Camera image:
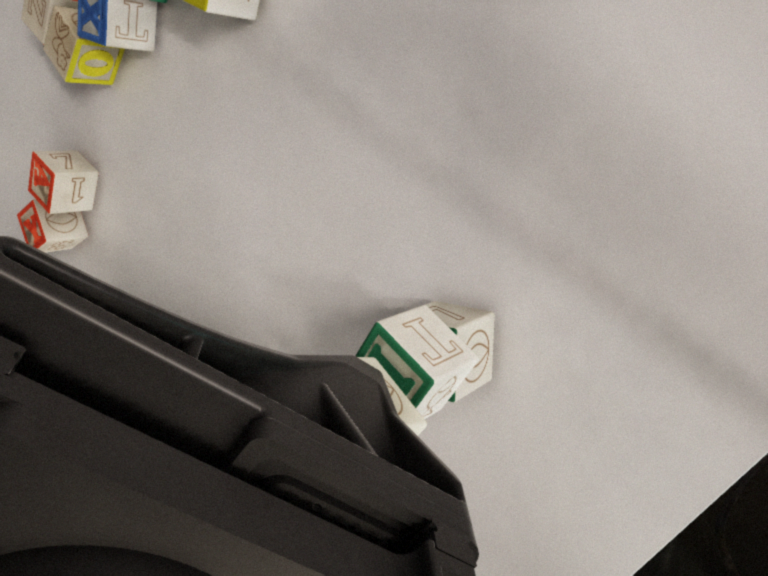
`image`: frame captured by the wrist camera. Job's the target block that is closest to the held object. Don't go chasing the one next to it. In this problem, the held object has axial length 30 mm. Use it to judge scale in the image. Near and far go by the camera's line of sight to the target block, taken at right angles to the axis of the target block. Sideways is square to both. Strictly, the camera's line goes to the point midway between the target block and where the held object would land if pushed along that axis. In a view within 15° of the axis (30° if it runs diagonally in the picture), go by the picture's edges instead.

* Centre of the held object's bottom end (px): [374, 420]
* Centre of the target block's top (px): [384, 380]
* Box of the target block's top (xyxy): [340, 320, 435, 438]
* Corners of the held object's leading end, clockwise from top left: [375, 355], [430, 424], [373, 486], [324, 416]
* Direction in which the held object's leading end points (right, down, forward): [0.56, 0.10, 0.82]
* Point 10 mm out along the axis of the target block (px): [366, 389]
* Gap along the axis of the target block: 12.9 mm
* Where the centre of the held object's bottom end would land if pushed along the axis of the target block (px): [397, 407]
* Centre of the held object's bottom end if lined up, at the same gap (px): [361, 391]

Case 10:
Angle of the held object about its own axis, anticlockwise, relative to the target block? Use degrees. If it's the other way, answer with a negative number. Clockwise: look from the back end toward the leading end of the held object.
0

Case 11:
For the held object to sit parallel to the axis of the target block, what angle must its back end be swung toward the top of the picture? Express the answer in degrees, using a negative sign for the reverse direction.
-13

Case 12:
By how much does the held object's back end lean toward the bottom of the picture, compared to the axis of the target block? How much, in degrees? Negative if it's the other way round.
-13

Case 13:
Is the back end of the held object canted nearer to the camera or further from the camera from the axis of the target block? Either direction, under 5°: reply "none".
Nearer

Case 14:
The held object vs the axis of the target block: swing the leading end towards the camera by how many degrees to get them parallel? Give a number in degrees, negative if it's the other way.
12

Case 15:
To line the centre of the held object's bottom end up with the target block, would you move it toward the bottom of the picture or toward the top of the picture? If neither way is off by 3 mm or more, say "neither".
Up
